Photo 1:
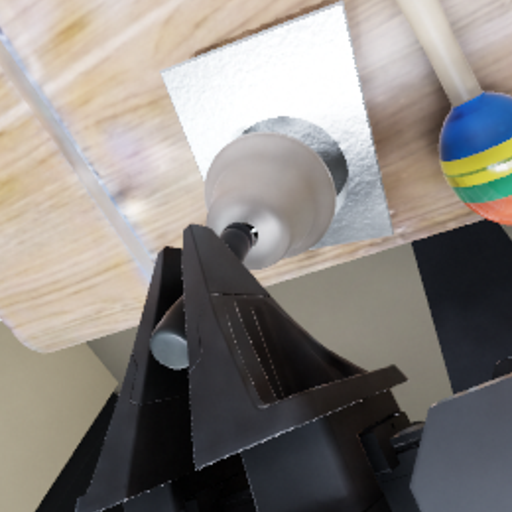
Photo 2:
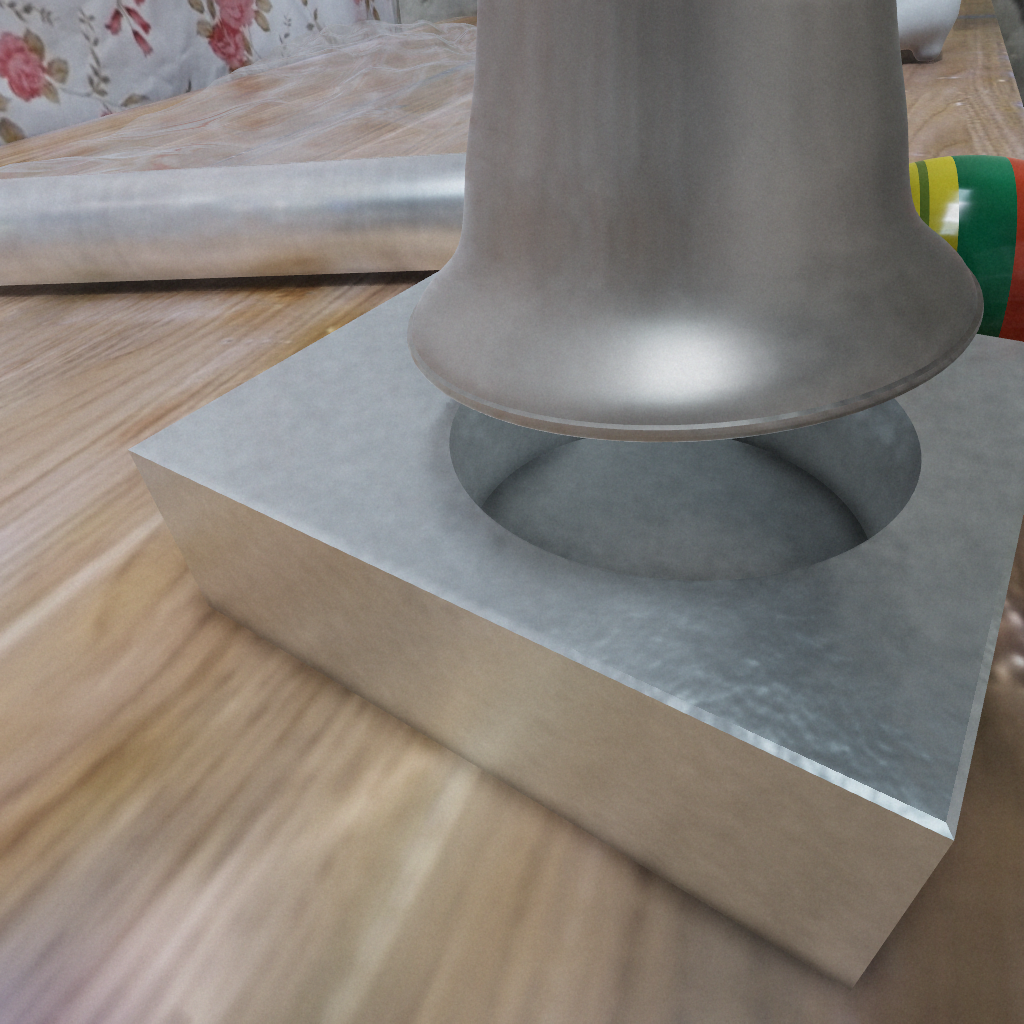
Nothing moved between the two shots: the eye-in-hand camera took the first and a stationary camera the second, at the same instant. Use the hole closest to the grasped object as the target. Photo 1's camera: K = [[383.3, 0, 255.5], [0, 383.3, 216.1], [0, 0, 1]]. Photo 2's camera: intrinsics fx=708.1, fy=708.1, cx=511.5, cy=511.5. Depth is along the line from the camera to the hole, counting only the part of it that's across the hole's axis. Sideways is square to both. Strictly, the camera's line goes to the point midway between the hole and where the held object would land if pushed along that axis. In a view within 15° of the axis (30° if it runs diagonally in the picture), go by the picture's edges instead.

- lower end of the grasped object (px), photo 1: (268, 198)
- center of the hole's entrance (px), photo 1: (284, 179)
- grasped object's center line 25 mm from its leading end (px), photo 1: (257, 214)
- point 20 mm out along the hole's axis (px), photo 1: (279, 191)
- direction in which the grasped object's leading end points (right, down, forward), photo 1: [0.25, -0.37, 0.89]
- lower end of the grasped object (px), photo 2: (671, 301)
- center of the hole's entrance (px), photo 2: (671, 420)
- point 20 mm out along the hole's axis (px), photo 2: (680, 310)
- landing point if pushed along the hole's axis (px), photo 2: (661, 441)
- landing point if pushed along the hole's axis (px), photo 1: (275, 183)

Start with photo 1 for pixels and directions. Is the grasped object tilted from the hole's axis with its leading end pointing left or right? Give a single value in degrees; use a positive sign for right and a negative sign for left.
3

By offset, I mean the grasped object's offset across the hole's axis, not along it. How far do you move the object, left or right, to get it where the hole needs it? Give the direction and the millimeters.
4 mm right

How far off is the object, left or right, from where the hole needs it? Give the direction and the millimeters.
4 mm left

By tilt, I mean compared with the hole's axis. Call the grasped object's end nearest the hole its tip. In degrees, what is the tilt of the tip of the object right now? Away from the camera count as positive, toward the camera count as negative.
+3°

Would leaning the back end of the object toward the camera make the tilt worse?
Yes

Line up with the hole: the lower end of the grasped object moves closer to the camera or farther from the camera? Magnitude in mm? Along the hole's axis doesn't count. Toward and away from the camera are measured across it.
5 mm closer

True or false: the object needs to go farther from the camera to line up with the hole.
False

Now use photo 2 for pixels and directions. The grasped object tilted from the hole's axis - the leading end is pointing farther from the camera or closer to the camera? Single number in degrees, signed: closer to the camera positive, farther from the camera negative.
1

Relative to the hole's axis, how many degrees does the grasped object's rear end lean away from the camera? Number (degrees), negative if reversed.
1
